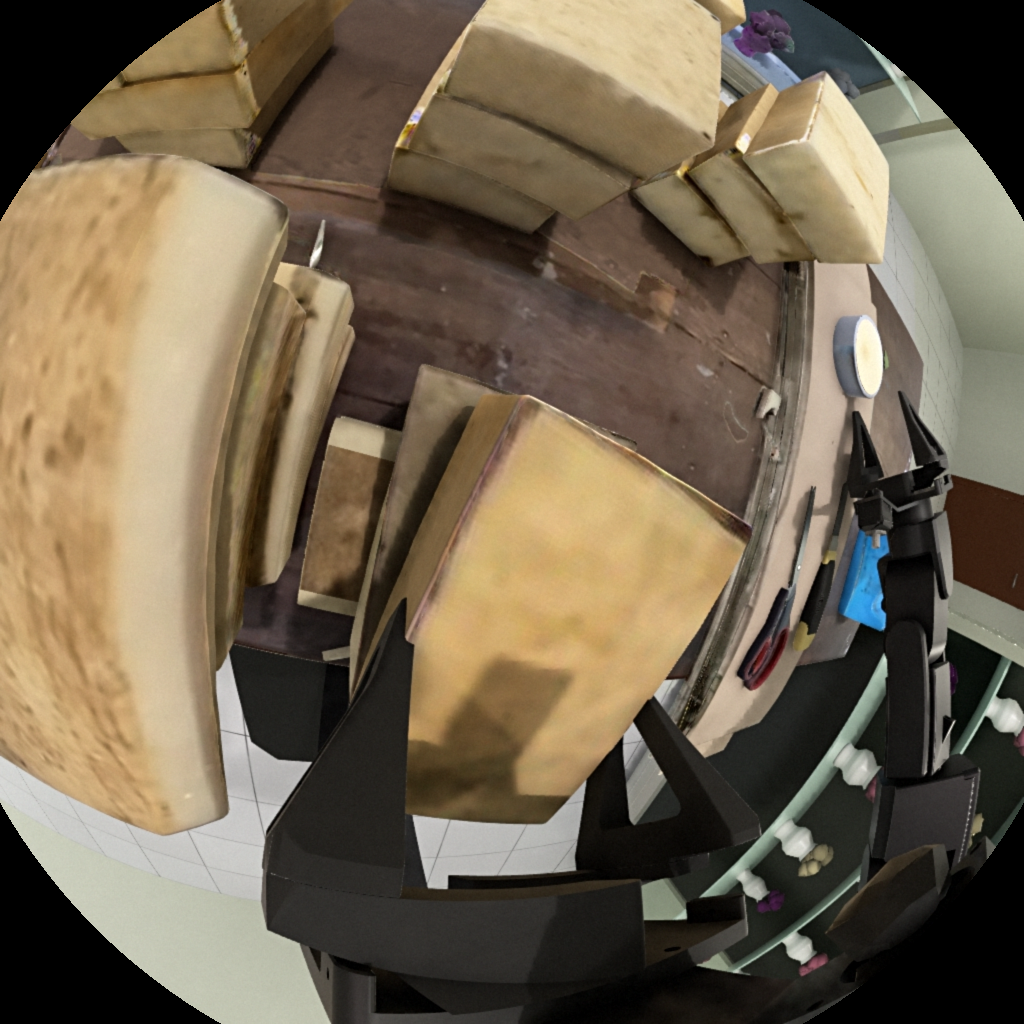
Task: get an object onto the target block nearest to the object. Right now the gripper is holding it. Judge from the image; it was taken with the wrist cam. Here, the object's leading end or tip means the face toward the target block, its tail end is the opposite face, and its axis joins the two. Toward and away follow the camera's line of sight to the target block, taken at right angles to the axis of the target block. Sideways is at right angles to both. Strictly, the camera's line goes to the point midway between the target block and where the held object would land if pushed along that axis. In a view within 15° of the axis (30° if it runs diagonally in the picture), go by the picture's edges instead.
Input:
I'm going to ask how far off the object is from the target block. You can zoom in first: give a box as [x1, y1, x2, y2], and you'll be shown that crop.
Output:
[260, 250, 830, 820]
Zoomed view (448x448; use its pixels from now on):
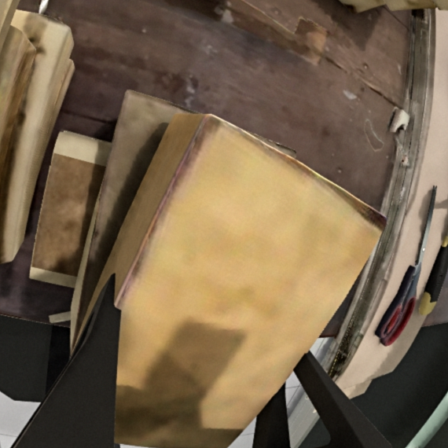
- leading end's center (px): [191, 282]
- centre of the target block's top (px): [177, 261]
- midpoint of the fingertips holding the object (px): [206, 310]
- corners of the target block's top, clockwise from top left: [127, 87], [298, 150], [213, 371], [63, 359]
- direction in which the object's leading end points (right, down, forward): [-0.25, -0.28, 0.93]
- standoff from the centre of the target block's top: 1.3 cm
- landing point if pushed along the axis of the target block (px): [184, 271]
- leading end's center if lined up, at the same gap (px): [183, 271]
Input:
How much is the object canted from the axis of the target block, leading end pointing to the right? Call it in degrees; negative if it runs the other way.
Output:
4
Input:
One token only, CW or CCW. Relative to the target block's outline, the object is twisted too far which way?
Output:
CW
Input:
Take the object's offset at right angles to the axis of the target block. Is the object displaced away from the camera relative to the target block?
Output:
Yes
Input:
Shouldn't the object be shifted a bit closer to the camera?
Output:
Yes
